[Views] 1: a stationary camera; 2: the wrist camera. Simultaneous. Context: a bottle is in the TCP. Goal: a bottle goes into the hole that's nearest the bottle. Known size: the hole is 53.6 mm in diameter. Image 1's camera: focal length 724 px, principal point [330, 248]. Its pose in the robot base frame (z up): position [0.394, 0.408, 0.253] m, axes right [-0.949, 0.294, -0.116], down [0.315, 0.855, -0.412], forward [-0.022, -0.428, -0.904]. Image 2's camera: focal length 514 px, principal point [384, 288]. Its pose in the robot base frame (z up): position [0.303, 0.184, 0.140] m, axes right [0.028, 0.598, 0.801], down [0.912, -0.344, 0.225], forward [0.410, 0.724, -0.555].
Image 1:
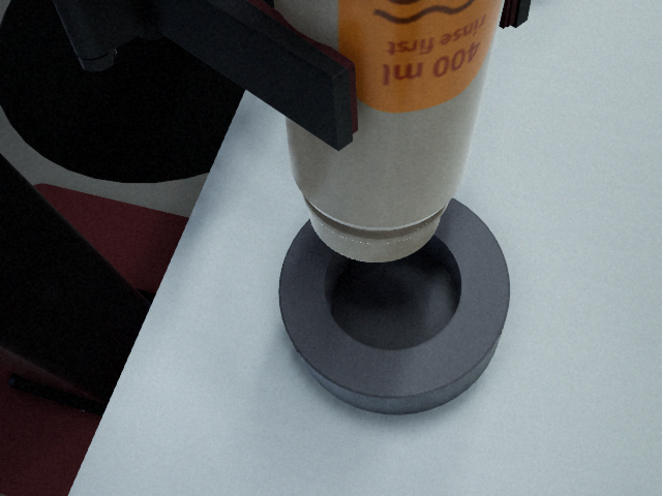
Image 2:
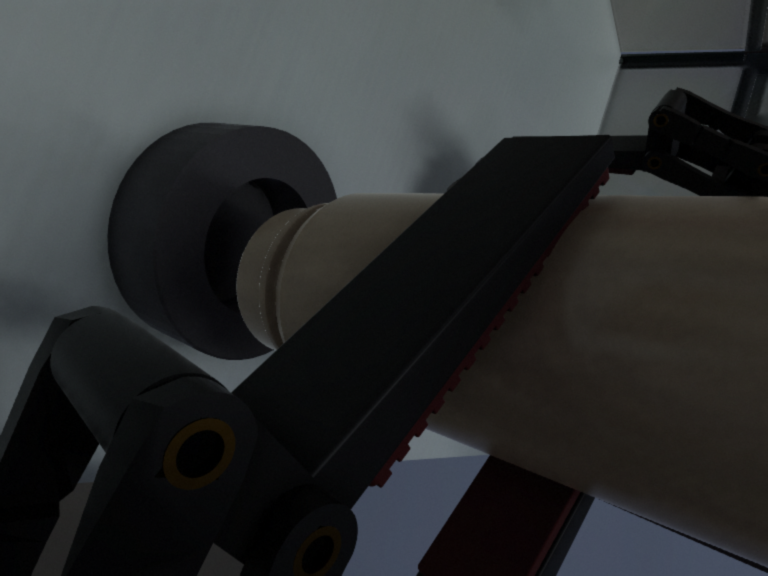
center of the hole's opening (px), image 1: [392, 283]
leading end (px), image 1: [374, 206]
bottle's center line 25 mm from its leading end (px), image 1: [377, 162]
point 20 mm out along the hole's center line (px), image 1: [389, 263]
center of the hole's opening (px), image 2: [264, 248]
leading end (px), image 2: [300, 281]
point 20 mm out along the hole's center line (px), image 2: [301, 258]
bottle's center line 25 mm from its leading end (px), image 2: [352, 291]
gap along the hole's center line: 35.8 mm
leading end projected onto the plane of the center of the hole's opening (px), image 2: [230, 259]
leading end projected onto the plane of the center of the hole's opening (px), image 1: [380, 248]

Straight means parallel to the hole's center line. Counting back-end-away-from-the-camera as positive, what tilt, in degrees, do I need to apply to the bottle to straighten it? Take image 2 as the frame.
8.9 degrees

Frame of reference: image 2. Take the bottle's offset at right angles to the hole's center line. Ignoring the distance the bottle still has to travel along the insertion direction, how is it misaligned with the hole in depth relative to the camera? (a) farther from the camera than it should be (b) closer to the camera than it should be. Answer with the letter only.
b

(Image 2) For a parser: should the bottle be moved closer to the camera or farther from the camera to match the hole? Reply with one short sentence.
It should be moved farther from the camera.

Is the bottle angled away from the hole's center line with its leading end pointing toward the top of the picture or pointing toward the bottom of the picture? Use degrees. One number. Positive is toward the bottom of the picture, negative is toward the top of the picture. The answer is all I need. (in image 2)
3.9

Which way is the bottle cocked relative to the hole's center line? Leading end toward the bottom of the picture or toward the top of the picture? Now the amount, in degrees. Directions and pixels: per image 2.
3.9° down

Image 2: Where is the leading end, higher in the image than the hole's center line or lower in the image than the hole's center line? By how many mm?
7.7 mm lower

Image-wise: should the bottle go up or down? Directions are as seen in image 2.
Up

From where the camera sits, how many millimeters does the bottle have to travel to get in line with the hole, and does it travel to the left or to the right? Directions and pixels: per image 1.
3.0 mm, to the right

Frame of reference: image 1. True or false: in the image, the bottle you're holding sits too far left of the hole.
True
